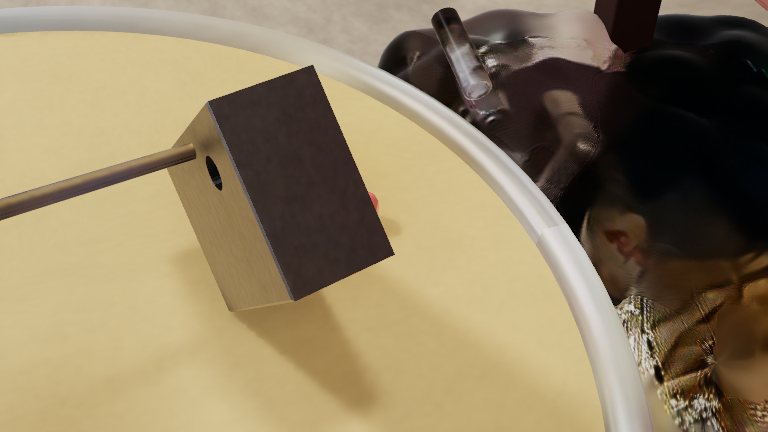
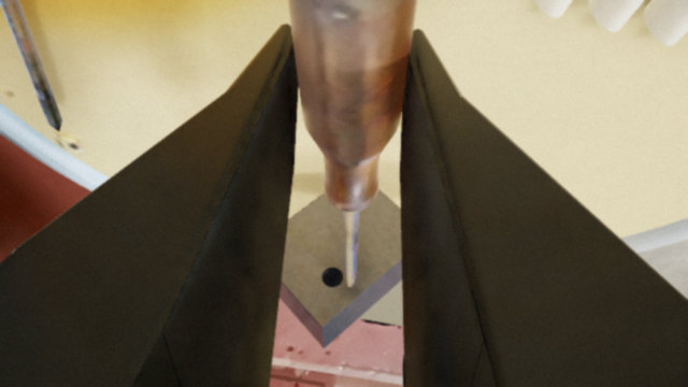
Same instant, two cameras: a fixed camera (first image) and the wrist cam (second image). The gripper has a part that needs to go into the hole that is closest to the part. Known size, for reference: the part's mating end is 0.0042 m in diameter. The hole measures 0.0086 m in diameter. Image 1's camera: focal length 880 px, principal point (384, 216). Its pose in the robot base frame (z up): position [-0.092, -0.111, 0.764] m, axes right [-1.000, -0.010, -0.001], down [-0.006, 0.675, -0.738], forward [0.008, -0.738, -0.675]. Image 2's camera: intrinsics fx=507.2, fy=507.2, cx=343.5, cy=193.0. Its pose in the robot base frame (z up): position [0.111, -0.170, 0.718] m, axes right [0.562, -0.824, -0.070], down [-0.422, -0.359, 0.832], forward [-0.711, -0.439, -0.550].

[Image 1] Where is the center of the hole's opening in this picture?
(214, 173)

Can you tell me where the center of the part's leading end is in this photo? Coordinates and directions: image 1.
(192, 150)

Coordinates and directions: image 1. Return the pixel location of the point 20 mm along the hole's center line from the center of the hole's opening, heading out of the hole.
(131, 204)

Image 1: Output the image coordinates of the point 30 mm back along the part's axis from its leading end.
(65, 189)

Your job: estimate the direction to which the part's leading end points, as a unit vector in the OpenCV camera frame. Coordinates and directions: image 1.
[0.83, -0.32, 0.46]

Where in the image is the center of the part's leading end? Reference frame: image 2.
(350, 282)

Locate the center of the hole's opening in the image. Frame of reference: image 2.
(332, 277)

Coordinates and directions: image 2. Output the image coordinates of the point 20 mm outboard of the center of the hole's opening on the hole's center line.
(331, 254)

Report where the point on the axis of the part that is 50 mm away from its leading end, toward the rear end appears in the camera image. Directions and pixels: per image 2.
(351, 229)

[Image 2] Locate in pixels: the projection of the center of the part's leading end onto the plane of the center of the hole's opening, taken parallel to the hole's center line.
(350, 283)

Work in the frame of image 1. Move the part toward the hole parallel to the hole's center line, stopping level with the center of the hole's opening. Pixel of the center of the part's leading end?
(198, 148)

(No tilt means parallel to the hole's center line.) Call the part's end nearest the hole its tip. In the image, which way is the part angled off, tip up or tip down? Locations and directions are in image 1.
Tip down

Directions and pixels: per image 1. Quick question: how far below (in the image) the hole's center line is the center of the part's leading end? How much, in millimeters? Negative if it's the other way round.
-7

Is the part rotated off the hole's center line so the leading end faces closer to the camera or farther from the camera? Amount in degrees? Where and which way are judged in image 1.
farther, 3°

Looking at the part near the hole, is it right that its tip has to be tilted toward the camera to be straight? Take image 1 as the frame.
Yes

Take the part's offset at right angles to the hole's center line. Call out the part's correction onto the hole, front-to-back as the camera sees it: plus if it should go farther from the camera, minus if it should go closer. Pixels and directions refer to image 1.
-4 mm
